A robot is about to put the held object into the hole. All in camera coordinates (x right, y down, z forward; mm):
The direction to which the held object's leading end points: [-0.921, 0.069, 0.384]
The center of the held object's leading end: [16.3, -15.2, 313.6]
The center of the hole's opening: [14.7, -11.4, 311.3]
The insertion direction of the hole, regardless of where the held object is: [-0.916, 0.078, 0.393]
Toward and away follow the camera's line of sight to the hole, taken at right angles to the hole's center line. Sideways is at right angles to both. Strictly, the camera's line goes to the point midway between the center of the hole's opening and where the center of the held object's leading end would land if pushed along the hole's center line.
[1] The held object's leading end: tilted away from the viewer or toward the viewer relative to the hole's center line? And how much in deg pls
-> toward, 1°
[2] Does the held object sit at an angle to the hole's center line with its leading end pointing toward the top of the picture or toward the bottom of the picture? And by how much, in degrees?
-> up, 1°
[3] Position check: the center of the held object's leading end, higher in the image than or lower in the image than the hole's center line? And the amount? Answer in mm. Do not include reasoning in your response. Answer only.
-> higher, 3.5 mm
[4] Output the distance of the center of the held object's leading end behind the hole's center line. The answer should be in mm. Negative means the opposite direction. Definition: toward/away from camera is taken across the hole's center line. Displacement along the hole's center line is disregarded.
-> 3.0
